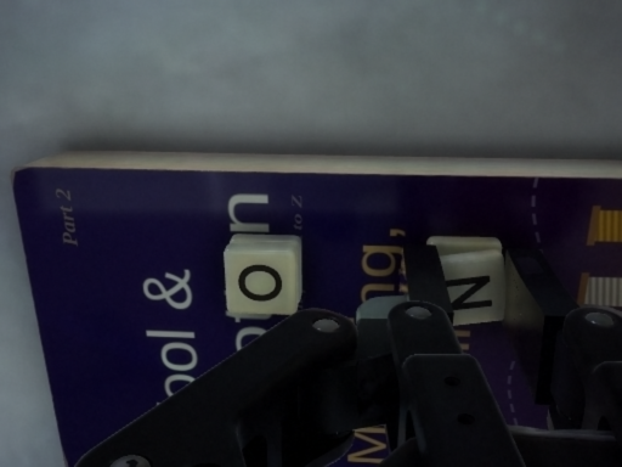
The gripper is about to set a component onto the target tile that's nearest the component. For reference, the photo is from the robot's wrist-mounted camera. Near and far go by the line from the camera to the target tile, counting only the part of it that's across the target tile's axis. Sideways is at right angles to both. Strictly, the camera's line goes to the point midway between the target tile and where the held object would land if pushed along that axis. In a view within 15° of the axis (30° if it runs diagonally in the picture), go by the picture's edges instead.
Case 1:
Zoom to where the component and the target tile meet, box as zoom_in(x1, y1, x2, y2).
zoom_in(380, 200, 550, 370)
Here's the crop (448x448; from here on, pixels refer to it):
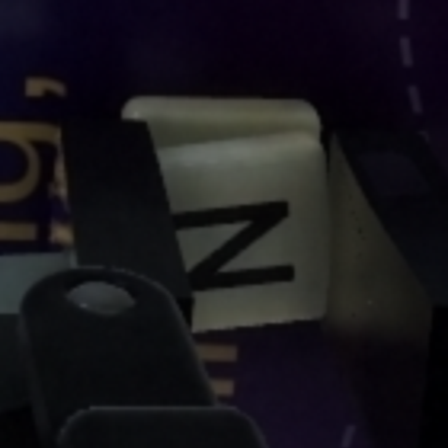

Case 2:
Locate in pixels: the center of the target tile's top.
x=217, y=201

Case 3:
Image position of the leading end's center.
x=227, y=225

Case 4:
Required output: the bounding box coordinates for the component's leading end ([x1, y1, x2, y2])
[120, 126, 332, 319]

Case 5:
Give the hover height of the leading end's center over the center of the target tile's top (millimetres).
1.0 mm

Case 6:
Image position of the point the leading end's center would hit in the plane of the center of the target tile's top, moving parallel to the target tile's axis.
x=226, y=221

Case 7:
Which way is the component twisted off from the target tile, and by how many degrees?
Counterclockwise, 10°

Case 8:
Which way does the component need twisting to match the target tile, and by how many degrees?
Clockwise, 10°

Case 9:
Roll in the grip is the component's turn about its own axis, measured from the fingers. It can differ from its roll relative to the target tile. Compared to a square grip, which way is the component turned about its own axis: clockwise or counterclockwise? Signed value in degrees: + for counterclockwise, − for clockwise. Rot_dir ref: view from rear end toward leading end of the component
10

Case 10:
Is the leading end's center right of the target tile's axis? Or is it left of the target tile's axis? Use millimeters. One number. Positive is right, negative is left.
0.1

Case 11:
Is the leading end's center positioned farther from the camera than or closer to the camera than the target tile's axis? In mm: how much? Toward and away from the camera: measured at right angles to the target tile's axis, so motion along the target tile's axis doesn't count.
Farther, 2.4 mm

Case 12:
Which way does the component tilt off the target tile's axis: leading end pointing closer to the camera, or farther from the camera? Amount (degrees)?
0°

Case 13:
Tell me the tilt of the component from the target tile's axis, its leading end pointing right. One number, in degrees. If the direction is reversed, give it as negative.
1
